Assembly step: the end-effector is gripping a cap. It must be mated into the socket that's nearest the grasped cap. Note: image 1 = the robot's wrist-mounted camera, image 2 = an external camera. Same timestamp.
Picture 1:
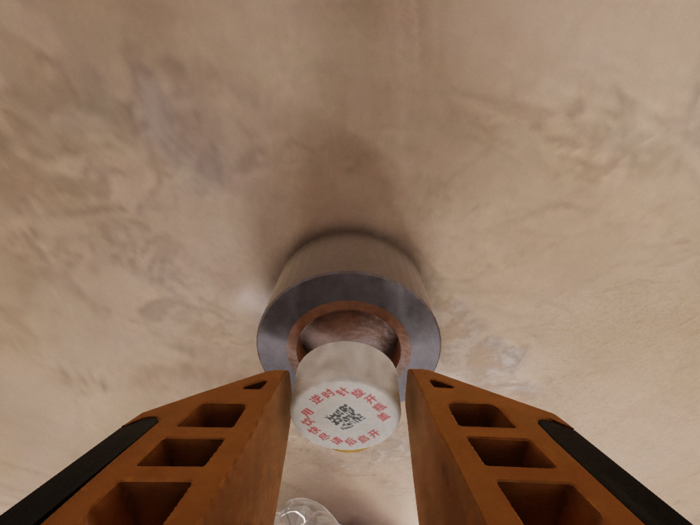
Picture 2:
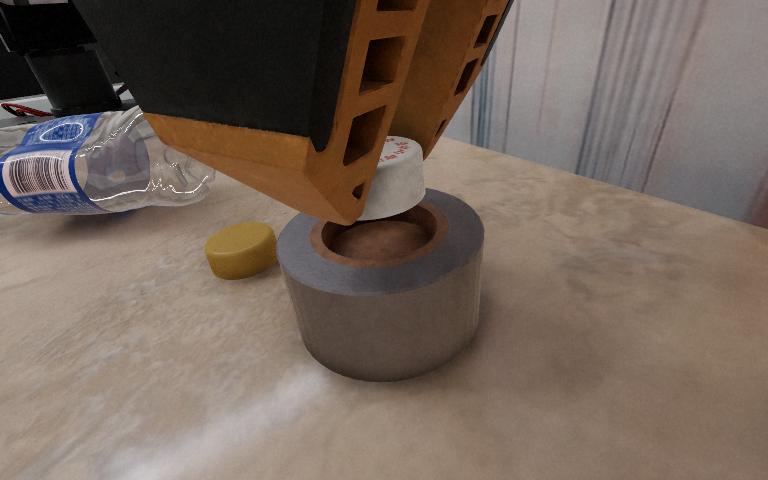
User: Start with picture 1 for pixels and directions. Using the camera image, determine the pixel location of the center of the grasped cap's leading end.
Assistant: (346, 379)
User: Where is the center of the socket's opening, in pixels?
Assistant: (348, 352)
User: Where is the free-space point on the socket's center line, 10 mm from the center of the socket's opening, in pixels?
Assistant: (347, 376)
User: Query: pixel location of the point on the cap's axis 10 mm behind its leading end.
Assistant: (345, 408)
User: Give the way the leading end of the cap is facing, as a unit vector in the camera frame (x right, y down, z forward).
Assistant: [0.03, -0.47, 0.88]
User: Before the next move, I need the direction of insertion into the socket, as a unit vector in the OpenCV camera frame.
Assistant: [0.02, -0.44, 0.90]
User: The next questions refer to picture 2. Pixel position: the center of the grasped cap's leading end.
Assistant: (371, 195)
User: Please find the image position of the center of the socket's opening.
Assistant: (378, 226)
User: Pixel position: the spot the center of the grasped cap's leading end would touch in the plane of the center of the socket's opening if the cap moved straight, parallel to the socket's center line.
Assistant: (374, 224)
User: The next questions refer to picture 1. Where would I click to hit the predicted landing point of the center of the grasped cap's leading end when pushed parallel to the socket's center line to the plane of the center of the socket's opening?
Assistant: (347, 356)
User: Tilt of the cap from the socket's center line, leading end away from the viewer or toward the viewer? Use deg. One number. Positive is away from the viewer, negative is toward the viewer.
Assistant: -1.5
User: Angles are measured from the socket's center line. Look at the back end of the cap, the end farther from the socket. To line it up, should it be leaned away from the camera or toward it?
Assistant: Toward it
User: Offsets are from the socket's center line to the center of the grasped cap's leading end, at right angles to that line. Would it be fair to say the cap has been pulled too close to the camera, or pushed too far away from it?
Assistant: pushed
